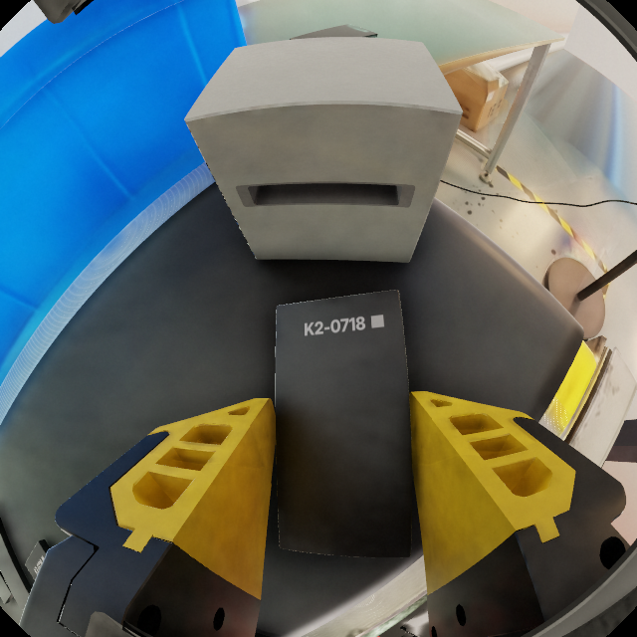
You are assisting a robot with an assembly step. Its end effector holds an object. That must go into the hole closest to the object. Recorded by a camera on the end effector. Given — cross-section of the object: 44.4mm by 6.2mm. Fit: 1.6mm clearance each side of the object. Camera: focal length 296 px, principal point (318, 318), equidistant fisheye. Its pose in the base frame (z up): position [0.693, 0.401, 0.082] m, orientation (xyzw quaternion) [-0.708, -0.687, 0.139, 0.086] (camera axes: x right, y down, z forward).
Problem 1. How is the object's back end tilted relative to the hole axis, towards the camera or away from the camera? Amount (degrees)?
0°
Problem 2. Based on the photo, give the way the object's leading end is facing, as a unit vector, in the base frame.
[-1.00, 0.00, 0.00]
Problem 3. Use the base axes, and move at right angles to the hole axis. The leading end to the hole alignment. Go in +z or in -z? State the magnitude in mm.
27.7 mm +z
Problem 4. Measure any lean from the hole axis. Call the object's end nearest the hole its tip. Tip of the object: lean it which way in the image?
Right
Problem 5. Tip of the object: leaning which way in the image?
Left
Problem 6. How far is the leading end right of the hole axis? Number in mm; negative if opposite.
5.8
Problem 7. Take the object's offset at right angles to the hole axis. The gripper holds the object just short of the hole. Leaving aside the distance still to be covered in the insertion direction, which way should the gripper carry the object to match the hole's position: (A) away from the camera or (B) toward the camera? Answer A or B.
B
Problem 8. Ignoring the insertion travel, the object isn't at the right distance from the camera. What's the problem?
It's too far from the camera.
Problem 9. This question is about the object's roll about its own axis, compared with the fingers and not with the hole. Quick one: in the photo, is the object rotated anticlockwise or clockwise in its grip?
It's rotated anticlockwise in its grip.
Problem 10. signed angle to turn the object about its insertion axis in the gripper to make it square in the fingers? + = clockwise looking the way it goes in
+13°
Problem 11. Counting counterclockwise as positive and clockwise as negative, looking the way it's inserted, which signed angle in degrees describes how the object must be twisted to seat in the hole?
-13°
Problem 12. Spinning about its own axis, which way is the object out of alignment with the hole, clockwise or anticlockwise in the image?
It's out anticlockwise.
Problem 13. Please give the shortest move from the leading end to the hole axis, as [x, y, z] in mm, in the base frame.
[-0.3, -4.0, 27.7]
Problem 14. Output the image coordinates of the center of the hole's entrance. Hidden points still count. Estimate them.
(324, 193)
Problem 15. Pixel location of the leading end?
(336, 300)
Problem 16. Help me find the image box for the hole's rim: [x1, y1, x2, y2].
[247, 186, 402, 205]
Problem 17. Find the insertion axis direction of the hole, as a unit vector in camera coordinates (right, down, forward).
[0.06, -0.95, 0.31]
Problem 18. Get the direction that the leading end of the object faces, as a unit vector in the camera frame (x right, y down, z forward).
[-0.02, -0.95, 0.31]
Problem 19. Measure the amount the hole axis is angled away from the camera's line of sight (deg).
48
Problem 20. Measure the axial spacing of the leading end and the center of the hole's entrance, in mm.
24.7
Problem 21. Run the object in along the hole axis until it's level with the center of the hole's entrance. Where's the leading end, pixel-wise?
(338, 241)
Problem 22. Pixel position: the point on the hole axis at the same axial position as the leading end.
(319, 261)
